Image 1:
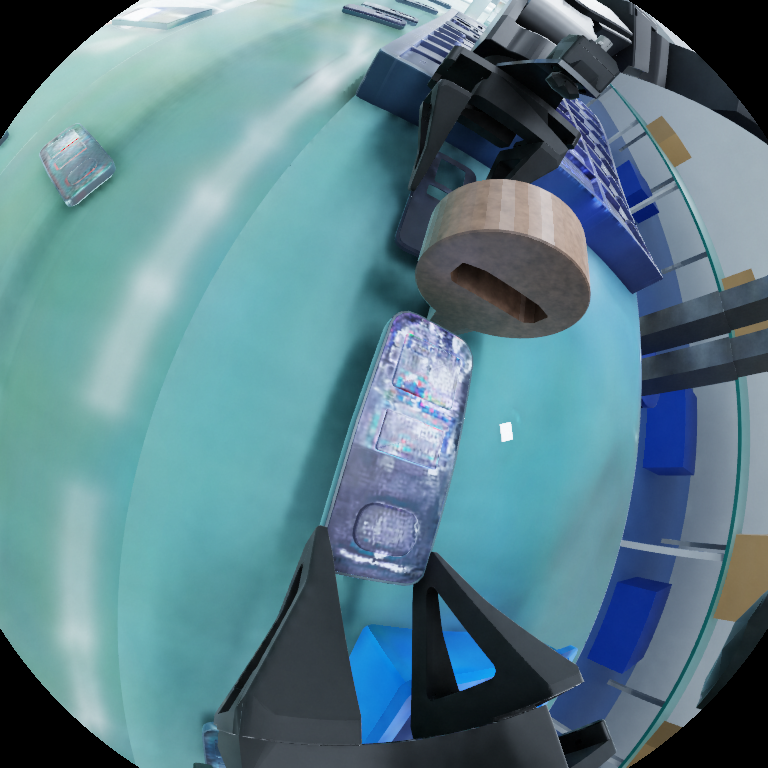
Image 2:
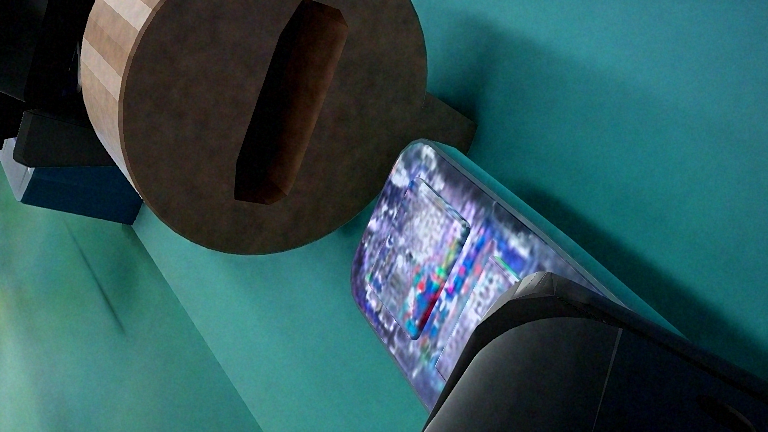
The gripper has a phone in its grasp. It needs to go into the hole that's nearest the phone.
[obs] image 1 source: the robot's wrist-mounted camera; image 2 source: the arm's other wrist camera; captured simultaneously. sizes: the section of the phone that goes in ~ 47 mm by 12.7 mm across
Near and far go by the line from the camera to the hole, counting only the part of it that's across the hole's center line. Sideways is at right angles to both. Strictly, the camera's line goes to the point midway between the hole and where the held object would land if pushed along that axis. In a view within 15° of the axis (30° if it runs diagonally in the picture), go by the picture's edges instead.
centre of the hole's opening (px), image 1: [501, 296]
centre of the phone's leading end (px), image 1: [434, 328]
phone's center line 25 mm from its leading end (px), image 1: [423, 372]
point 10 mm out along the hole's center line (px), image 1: [499, 314]
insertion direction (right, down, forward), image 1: [0.27, -0.93, 0.25]
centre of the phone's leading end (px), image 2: [387, 209]
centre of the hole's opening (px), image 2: [289, 107]
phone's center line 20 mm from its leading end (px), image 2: [422, 247]
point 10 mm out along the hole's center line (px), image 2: [307, 121]
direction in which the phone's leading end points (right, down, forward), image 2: [-0.41, -0.46, 0.79]
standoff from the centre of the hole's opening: 15.3 mm
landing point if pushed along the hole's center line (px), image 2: [358, 185]
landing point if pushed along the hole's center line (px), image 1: [440, 302]

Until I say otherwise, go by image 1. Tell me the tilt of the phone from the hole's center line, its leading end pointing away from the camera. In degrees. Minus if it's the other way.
7

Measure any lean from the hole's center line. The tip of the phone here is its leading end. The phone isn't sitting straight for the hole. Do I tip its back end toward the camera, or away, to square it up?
Away

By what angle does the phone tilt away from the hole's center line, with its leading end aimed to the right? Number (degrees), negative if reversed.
-1

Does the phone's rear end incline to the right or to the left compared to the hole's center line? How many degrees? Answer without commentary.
1° right

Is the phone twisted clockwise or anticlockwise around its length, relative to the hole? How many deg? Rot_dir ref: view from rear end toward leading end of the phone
0°

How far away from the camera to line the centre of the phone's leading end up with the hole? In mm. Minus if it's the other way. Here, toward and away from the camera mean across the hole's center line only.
-16.4

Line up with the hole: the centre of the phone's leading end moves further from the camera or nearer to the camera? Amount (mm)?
16.4 mm nearer

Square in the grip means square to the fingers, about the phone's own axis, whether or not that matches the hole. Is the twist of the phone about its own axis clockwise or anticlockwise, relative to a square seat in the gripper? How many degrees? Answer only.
0°

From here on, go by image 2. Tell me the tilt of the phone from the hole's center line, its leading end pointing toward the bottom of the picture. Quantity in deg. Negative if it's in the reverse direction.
-5

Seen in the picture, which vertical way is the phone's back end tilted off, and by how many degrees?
Down, 5°
